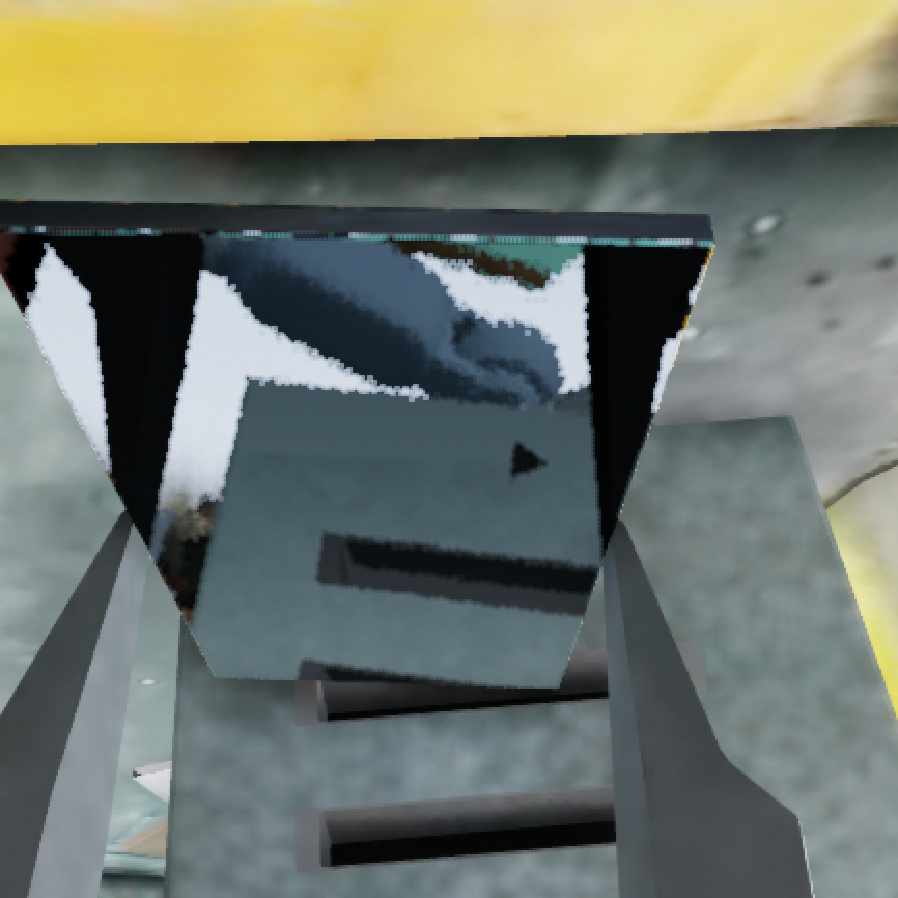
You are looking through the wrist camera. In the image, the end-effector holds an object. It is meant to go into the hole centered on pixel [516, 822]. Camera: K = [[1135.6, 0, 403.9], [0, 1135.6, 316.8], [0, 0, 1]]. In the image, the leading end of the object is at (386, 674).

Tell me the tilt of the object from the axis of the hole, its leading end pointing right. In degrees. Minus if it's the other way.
-1

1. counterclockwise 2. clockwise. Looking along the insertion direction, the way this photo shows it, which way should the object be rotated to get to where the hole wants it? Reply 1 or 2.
1

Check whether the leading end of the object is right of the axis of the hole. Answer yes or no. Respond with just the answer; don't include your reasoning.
No

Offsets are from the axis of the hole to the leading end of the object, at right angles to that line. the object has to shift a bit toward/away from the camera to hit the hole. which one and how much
toward, 20 mm

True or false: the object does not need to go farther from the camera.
True

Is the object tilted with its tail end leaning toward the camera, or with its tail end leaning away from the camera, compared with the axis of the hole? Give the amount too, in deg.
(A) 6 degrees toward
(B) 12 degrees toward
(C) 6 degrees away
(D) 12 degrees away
A

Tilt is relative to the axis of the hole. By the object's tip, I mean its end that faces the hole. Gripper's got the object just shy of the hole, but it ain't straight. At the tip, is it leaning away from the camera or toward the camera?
Away

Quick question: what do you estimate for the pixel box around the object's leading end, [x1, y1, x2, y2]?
[217, 659, 556, 689]

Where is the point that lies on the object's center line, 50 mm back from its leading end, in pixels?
(374, 545)

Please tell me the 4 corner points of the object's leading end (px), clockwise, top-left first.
(219, 659), (555, 670), (556, 689), (217, 678)

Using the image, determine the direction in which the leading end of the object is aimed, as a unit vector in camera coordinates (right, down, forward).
[0.01, 0.55, 0.83]

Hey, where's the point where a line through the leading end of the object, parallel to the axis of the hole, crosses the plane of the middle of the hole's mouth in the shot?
(388, 689)

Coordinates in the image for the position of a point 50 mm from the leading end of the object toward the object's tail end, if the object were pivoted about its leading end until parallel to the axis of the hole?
(363, 504)
